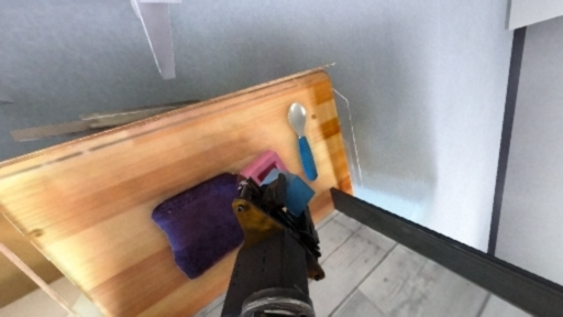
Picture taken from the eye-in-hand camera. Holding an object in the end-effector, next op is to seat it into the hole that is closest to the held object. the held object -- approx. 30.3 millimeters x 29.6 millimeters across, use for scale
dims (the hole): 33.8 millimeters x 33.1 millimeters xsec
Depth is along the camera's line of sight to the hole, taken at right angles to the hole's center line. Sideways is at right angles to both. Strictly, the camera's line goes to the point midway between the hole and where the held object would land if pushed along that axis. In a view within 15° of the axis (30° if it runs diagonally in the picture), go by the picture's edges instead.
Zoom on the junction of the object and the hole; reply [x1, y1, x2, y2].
[230, 130, 340, 240]
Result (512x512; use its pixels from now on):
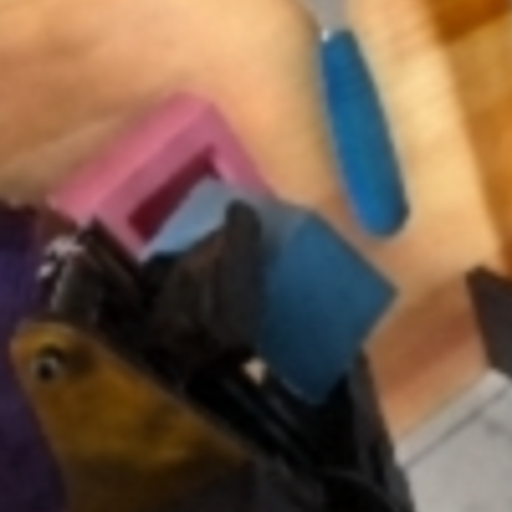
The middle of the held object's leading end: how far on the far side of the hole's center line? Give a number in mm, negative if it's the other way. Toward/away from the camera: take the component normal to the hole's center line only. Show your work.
Leading end at [208, 251], hole at [198, 219]
Gap along the axis ≈ 22.1 mm
Pushed straight in, it lands at [173, 230]
Its miss has a component of 16.1 px to the near side
Scale that way ≈ 2.95 px/mm
Offset = 16.1 / 2.95 = 5.5 mm
=> -5.5
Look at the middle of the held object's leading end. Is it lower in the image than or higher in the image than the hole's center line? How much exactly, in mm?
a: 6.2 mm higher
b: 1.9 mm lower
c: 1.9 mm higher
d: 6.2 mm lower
d
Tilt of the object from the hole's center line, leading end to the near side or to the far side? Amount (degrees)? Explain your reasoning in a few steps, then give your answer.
If it were straight, the object would be seen about 32° from end-on
It's seen about 25° from end-on
Its tail end leans 32 - 25 = 7° to the near side, so its leading end points to the far side
=> far side, 7 deg
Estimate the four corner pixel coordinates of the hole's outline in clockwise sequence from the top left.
[124, 218], [210, 141], [266, 221], [186, 297]
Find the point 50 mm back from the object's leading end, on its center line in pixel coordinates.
[293, 297]
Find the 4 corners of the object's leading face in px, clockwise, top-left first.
[204, 173], [278, 239], [211, 327], [132, 263]
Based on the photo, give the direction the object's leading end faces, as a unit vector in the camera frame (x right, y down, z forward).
[-0.40, -0.07, 0.91]
